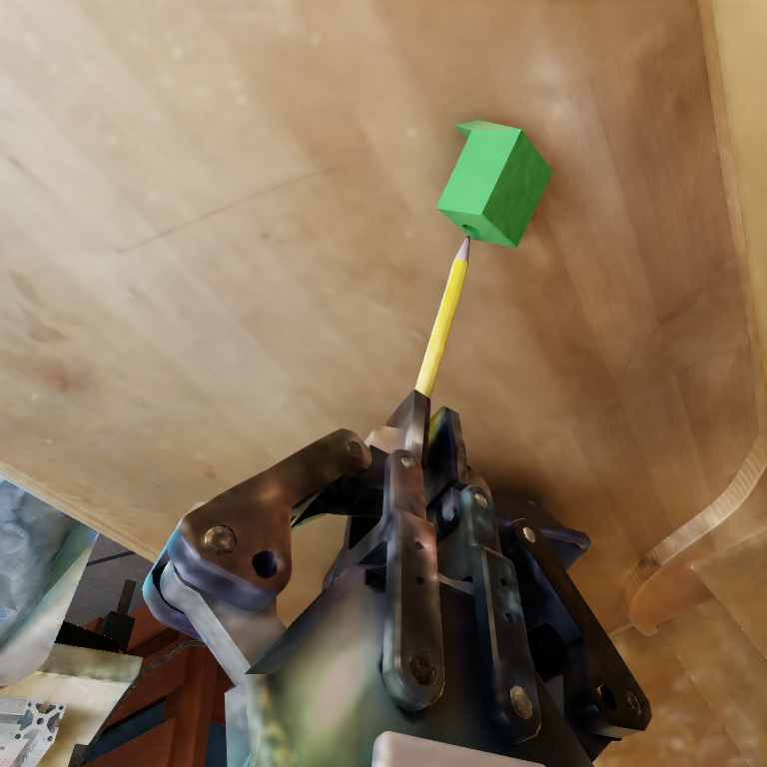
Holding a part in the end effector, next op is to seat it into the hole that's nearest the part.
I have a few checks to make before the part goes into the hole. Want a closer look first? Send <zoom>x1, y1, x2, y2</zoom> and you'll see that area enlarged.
<zoom>400, 200, 500, 300</zoom>
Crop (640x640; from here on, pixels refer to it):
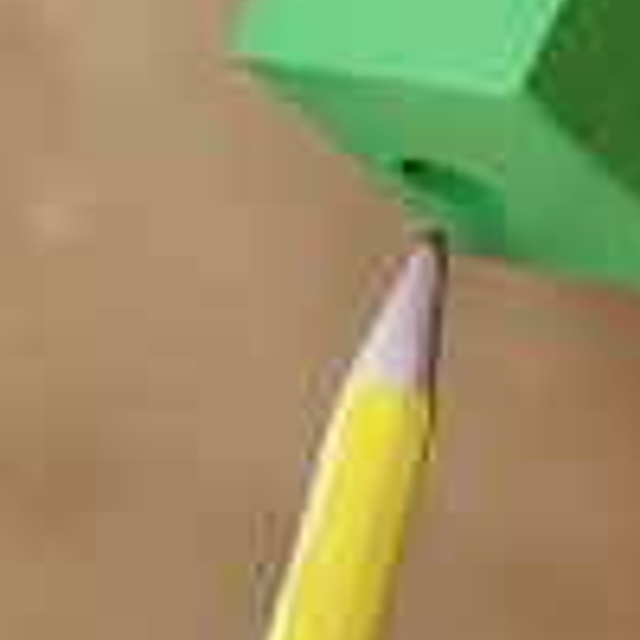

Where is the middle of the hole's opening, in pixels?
[452, 187]

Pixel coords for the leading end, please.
[436, 236]

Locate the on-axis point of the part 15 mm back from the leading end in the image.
[386, 400]

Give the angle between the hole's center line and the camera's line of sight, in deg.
75

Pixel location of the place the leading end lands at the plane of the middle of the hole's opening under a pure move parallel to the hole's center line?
[449, 207]

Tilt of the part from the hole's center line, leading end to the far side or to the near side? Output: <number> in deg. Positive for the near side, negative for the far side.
-25

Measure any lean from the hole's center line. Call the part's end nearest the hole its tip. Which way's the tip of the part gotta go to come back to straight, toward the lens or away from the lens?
Toward

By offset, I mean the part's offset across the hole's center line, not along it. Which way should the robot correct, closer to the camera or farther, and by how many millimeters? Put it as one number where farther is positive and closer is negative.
-5.1 mm

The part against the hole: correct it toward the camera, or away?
toward the camera

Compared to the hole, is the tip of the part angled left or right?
Left.

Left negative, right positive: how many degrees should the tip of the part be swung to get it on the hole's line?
7°
